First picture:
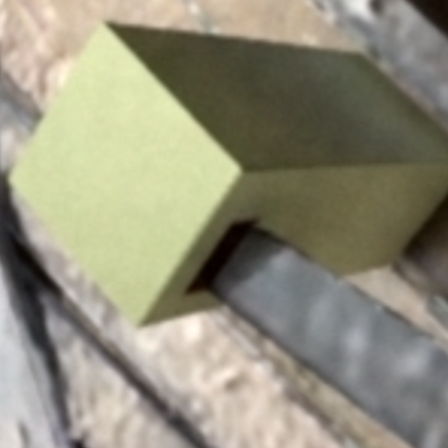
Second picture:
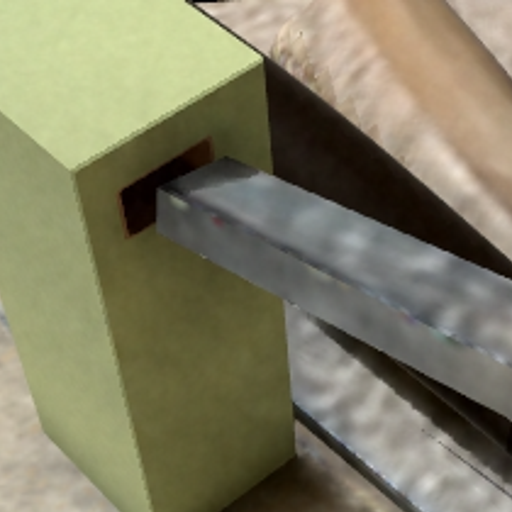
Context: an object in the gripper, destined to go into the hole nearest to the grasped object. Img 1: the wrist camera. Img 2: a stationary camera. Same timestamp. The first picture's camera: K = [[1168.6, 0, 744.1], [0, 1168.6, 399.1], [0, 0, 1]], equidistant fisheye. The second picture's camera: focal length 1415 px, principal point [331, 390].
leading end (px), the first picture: [236, 258]
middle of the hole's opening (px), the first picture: [221, 256]
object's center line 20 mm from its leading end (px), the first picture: [326, 321]
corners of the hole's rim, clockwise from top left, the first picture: [231, 223], [260, 219], [213, 288], [182, 295]
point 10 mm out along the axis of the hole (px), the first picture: [260, 297]
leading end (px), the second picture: [187, 192]
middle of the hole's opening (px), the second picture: [168, 188]
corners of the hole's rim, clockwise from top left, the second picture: [119, 191], [208, 137], [214, 185], [129, 238]
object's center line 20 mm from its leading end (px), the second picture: [300, 246]
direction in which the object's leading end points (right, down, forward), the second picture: [-0.81, -0.43, 0.41]
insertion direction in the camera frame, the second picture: [-0.67, -0.57, 0.47]
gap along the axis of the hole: 2.3 mm
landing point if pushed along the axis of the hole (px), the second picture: [177, 183]
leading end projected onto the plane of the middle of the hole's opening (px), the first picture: [227, 249]
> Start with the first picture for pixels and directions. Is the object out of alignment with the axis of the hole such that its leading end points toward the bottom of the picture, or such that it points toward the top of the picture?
down
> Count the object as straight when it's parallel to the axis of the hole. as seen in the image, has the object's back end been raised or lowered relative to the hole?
it's been raised.
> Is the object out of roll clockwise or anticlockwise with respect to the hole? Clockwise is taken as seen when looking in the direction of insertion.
clockwise
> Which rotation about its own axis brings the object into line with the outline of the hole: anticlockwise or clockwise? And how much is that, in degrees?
14 deg anticlockwise
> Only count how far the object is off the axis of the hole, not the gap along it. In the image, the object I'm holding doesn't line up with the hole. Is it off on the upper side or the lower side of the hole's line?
upper
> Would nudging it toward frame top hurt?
Yes
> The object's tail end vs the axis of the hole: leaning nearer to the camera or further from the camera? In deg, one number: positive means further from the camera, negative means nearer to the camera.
-7
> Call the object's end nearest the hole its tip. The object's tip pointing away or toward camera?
away
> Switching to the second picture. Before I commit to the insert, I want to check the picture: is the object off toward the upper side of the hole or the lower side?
It's off toward the upper side in the picture.
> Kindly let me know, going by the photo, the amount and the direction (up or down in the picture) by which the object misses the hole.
Up, 1.3 mm
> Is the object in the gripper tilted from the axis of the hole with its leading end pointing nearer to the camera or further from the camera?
nearer
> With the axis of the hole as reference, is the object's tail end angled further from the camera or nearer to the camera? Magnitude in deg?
4 deg further
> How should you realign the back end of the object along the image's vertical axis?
Tilt it down
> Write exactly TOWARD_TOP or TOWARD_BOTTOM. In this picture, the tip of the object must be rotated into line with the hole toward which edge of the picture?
TOWARD_TOP
